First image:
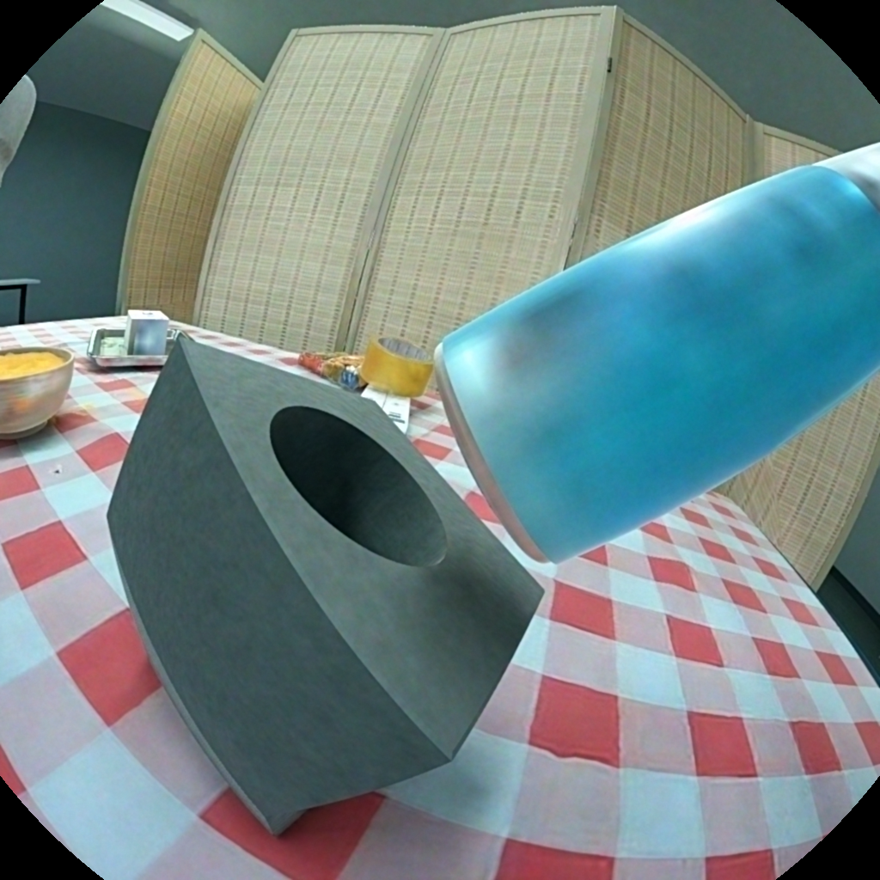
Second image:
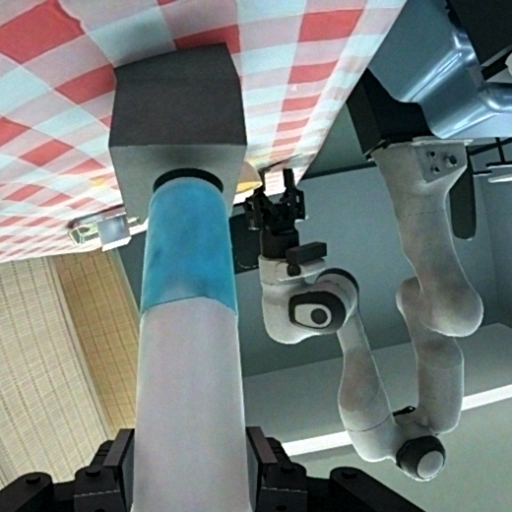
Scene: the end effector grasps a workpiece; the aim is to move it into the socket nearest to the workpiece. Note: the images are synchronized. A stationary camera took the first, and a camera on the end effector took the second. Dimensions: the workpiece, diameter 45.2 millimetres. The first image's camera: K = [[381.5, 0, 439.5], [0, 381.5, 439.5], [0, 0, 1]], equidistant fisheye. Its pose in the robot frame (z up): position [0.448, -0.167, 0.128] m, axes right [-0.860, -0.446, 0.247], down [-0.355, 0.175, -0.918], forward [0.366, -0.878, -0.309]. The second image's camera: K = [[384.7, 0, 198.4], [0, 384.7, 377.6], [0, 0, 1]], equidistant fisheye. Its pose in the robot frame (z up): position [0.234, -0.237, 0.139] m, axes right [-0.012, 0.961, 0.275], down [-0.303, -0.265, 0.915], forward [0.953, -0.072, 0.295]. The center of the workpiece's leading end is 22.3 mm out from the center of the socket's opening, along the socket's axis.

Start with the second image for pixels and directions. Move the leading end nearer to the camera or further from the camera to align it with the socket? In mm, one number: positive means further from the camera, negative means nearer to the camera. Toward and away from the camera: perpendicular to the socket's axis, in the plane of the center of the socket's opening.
16
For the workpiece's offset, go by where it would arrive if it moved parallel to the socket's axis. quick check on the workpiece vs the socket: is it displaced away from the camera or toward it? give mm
toward the camera, 16 mm
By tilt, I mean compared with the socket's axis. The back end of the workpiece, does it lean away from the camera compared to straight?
No
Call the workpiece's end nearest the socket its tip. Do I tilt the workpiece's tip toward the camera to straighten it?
Yes.
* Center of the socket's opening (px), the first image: (365, 478)
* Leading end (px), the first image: (490, 455)
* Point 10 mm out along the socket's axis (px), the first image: (395, 444)
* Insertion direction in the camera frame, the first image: [-0.66, 0.72, 0.21]
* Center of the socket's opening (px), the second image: (187, 188)
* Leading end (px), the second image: (187, 205)
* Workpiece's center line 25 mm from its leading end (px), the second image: (187, 233)
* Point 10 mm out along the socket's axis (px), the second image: (188, 201)
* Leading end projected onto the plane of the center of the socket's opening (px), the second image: (187, 175)
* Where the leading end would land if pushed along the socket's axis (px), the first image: (412, 534)
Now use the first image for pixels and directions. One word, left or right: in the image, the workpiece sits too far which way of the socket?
right
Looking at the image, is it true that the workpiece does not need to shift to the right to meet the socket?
Yes
